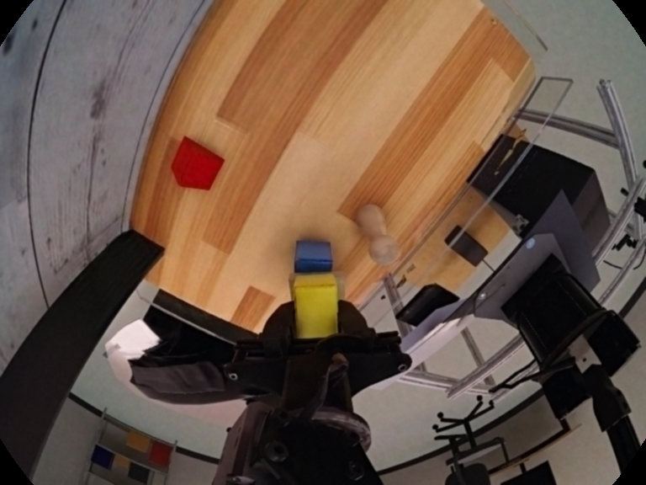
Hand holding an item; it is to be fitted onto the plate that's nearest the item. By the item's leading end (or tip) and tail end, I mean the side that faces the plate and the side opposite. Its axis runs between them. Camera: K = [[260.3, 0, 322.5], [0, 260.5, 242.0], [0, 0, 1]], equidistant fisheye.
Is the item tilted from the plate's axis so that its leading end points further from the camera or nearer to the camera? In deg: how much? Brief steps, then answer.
If it were straight, the item would be seen about 46° from end-on
It's seen about 23° from end-on
Its tail end leans 46 - 23 = 23° nearer to the camera, so its leading end points further from the camera
Answer: further, 23°
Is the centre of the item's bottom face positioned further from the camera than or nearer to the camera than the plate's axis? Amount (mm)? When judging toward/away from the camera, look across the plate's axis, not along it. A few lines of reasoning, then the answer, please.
Leading end at [317, 312], plate at [318, 300]
Gap along the axis ≈ 12.5 mm
Pushed straight on, it lands at [317, 301]
Its miss has a component of 0.3 px further from the camera
Scale that way ≈ 0.9 px/mm
Offset = 0.3 / 0.9 = 0.3 mm
Answer: further, 0.3 mm
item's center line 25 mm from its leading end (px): [317, 326]
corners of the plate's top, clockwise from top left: [288, 279], [345, 277], [344, 318], [293, 320]
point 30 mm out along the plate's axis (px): [318, 329]
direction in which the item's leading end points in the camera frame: [-0.02, -0.13, 0.99]
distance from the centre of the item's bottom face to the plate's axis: 0.8 mm
